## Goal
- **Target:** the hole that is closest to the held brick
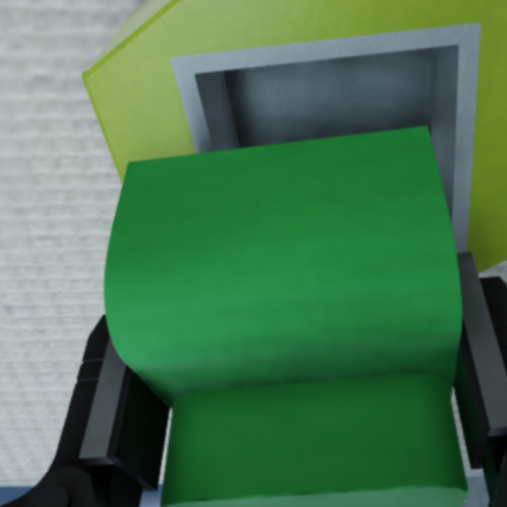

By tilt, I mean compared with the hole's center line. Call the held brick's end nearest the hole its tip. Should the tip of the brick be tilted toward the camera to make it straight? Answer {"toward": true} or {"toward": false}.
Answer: {"toward": false}
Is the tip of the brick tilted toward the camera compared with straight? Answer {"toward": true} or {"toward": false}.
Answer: {"toward": true}
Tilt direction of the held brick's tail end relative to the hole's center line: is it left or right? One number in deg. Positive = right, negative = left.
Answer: 1.0
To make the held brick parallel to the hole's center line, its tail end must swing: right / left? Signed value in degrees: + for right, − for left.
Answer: -1.0
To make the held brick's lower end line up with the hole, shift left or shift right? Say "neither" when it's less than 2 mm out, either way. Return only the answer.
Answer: right
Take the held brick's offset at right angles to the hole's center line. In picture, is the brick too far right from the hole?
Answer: No
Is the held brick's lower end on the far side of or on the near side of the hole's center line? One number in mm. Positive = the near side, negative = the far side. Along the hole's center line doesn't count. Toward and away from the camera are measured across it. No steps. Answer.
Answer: -3.0
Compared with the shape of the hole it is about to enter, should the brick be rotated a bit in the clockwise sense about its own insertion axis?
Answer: Yes
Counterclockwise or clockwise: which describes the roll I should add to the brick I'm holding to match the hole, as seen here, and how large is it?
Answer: Clockwise, 1.8°.
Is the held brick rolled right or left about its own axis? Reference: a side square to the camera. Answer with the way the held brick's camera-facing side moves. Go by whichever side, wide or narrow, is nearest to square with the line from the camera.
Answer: left
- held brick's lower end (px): x=298, y=231
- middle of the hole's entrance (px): x=336, y=169
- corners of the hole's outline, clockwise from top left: x=193, y=73, x=459, y=44, x=451, y=246, x=242, y=264
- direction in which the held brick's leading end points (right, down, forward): [-0.03, -0.76, 0.65]
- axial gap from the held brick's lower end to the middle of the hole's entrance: 22.6 mm
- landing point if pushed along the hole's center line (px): x=299, y=178
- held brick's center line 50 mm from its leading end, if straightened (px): x=294, y=419
